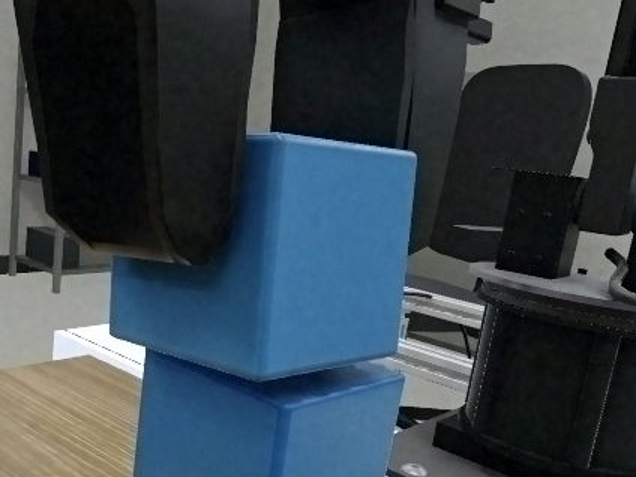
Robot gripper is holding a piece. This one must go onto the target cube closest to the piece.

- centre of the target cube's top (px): [275, 358]
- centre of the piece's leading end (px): [252, 347]
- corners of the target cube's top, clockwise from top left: [141, 343], [266, 324], [409, 374], [287, 407]
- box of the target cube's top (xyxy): [141, 324, 409, 407]
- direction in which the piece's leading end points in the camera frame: [-0.06, 0.98, 0.16]
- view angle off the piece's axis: 78 degrees
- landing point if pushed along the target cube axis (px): [249, 364]

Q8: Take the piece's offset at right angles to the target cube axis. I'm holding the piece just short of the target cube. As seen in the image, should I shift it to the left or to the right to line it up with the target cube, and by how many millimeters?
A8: To the right, 4 mm

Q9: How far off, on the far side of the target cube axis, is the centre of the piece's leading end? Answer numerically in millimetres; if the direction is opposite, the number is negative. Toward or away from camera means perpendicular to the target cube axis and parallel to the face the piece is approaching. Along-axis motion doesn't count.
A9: -5

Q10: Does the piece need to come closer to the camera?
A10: No.

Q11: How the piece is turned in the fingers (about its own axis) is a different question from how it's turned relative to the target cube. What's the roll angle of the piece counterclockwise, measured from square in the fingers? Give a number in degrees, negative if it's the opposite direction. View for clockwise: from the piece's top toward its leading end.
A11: 0

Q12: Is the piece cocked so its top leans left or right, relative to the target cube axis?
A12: left

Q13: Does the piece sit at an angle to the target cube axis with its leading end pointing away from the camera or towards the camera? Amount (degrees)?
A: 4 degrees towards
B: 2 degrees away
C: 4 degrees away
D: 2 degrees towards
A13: A

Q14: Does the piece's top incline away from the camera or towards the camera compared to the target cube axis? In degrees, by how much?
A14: away, 4 degrees
